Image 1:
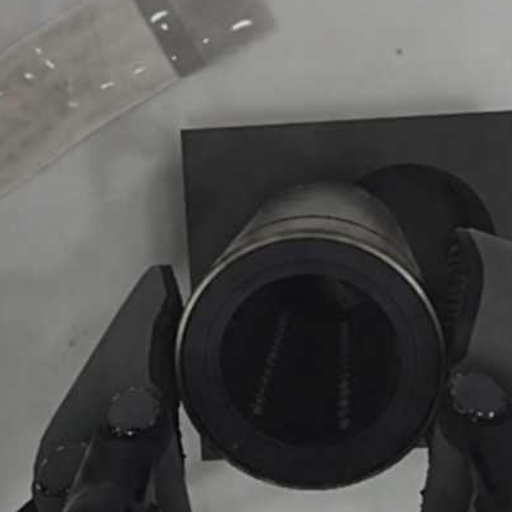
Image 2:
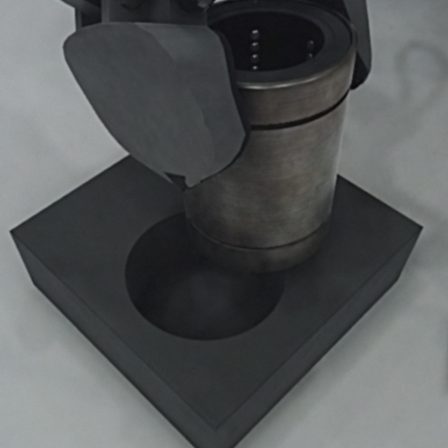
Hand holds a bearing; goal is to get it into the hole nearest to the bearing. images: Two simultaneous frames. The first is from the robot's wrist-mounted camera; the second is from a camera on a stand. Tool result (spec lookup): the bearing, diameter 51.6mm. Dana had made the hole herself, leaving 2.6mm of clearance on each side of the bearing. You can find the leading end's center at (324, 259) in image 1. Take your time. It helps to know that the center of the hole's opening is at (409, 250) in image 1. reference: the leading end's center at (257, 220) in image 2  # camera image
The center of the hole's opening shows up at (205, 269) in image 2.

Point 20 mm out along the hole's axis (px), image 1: (419, 262)
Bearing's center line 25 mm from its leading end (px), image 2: (258, 166)
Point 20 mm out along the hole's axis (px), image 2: (205, 233)
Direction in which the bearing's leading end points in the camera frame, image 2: [0.06, 0.65, 0.76]
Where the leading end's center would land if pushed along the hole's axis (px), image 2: (256, 226)
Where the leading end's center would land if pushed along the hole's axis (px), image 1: (325, 257)
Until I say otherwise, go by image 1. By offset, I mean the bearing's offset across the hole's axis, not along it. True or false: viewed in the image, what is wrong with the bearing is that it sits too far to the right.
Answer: False
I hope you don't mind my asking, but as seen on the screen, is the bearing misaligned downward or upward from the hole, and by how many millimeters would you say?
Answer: Downward, 2.1 mm
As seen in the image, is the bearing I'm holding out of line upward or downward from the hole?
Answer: downward
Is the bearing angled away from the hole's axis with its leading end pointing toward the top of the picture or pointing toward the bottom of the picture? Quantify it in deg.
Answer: 5.7° up
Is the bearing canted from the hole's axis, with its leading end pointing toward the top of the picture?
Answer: Yes
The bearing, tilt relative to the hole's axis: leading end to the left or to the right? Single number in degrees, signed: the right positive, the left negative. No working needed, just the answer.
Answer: +1.3
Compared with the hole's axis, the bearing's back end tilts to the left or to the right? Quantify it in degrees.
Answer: 1.3° left
